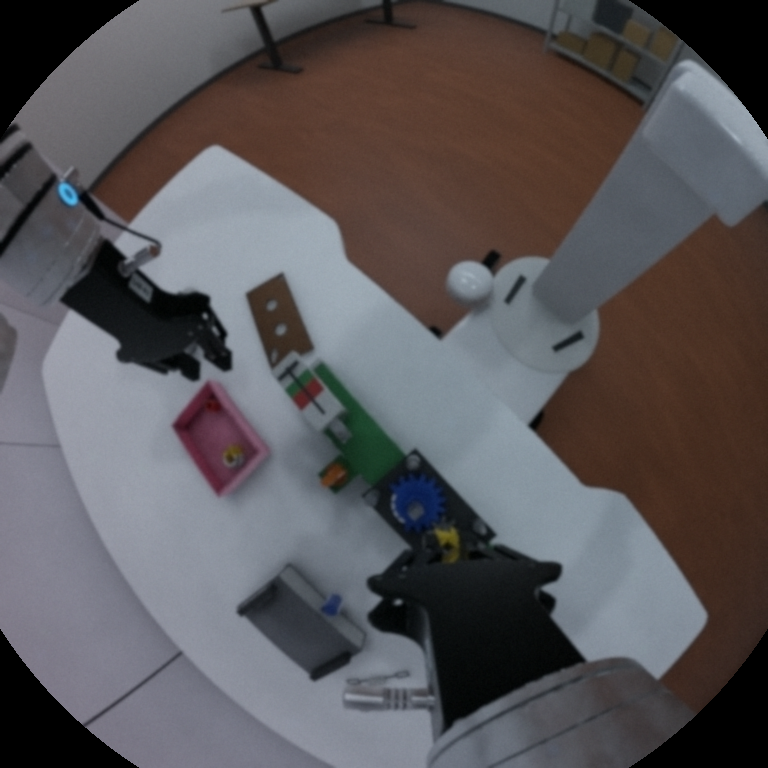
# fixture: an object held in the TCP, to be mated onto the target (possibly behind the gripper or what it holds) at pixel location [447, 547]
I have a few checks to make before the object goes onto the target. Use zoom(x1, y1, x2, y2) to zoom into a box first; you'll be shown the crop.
zoom(390, 500, 490, 600)
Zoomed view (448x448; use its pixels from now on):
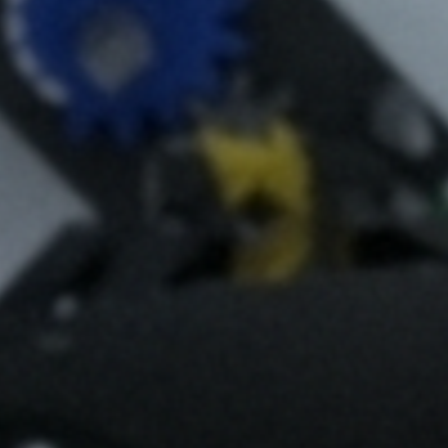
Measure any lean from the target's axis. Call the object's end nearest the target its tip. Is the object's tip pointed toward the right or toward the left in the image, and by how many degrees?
Toward the left, 6°
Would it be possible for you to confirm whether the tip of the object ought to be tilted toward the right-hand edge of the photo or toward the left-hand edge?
It ought to be tilted toward the right-hand edge.
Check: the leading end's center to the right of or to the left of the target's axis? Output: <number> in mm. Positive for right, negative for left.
-1.5
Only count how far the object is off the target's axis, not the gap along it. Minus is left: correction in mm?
1.5 mm
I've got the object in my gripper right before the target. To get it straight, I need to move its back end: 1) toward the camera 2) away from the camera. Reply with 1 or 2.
2
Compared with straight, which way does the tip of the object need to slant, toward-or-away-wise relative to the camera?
Toward the camera
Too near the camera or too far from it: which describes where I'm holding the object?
Too near the camera.
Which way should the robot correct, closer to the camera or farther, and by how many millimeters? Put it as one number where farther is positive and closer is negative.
+2.2 mm
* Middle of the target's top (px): [256, 212]
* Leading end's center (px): [245, 211]
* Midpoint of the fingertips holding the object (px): [254, 201]
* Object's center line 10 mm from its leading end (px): [255, 223]
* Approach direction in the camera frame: [0.09, 0.15, 0.98]
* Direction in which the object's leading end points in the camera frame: [0.04, 0.33, 0.94]
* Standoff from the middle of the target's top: 3.6 mm
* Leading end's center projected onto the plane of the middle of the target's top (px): [243, 203]
